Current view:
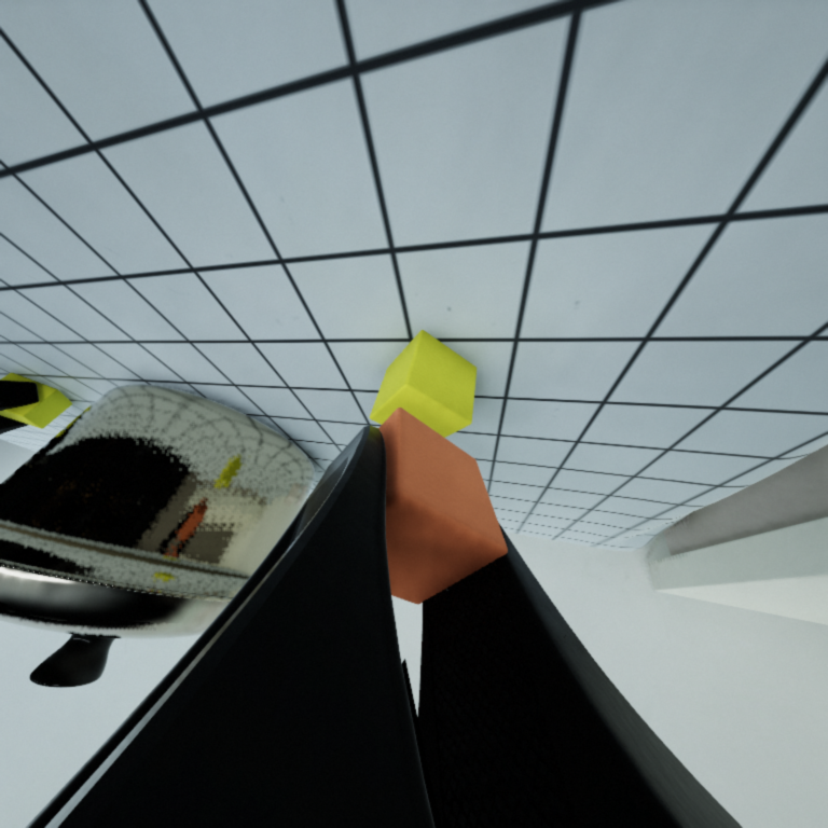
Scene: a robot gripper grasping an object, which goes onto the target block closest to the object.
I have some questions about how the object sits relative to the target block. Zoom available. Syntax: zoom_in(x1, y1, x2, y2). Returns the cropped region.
zoom_in(260, 220, 610, 570)
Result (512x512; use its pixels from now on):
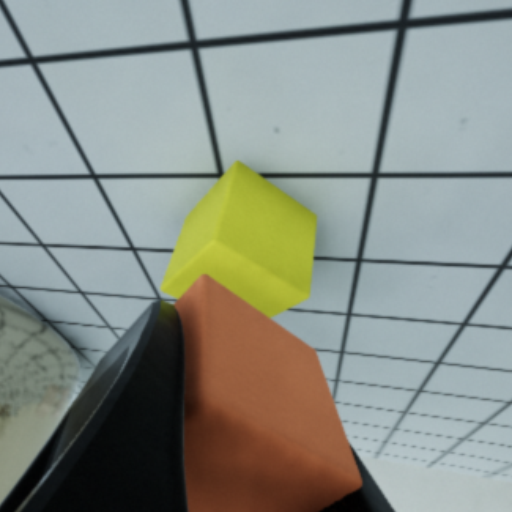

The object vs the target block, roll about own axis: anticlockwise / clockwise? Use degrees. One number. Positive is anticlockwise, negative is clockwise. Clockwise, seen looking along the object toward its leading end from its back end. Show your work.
Across its leading end, its midline runs from (155,320) to (268,388)
Matched to the target block, that would run from (151,325) to (272,384)
So it's rolled about 5° clockwise
Answer: -5

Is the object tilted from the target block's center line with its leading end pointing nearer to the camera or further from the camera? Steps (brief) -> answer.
If it were straight, the object would be seen about 67° from end-on
It's seen about 43° from end-on
Its back end leans 67 - 43 = 24° nearer to the camera, so its leading end points further from the camera
Answer: further

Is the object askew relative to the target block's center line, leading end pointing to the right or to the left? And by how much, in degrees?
left, 10°

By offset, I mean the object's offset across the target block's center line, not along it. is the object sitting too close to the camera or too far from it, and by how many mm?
too close to the camera, 13.1 mm
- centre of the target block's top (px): (230,295)
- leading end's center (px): (216,357)
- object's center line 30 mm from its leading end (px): (219,479)
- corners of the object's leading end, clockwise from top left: (203,269), (317,349), (225,422), (114,365)
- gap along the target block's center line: 26.1 mm
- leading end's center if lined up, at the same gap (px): (211,376)
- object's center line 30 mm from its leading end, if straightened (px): (182,499)
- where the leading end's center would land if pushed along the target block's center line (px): (236,270)
